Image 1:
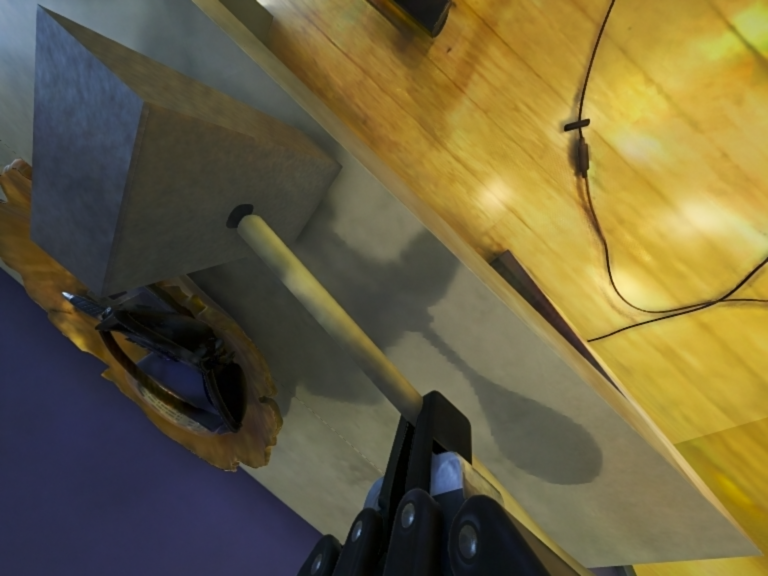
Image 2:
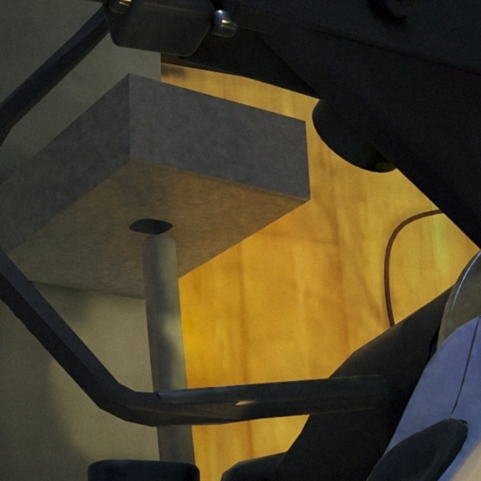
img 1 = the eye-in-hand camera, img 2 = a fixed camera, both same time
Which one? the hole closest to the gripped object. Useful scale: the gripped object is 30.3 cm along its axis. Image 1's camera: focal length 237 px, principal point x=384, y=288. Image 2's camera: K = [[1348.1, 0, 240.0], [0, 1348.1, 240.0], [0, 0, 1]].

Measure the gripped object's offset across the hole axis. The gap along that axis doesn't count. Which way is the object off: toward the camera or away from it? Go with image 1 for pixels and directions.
Toward the camera, 2.4 mm.
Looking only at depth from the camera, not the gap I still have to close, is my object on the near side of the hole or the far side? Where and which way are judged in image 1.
It's on the near side.
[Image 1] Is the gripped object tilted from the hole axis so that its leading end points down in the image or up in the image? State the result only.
Up
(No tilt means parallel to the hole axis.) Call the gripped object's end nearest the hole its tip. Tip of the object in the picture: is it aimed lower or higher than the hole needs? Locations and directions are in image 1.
higher
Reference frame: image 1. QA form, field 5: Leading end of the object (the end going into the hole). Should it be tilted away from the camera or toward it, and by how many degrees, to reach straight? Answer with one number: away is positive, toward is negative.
-6°
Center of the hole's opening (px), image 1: x=240, y=216
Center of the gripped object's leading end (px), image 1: x=247, y=223
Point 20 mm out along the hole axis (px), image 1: x=274, y=247
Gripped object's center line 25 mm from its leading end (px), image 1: x=285, y=264
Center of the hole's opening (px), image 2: x=150, y=226
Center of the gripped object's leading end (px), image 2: x=157, y=240
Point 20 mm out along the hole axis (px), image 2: x=151, y=283
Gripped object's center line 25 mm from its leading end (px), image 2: x=163, y=308
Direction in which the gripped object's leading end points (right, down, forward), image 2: [-0.10, -0.87, 0.48]
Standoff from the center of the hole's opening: 5.4 mm
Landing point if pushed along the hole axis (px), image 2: x=157, y=225
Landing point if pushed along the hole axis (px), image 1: x=237, y=214
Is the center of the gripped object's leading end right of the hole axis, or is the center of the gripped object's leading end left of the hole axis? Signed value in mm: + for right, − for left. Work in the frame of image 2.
2.1
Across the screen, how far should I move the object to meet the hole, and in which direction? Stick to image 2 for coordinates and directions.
2.1 mm to the left
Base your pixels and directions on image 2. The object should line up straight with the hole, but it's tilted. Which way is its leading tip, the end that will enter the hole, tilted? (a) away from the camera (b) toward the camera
a
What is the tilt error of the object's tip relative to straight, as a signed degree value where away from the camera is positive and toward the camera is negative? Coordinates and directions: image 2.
+7°
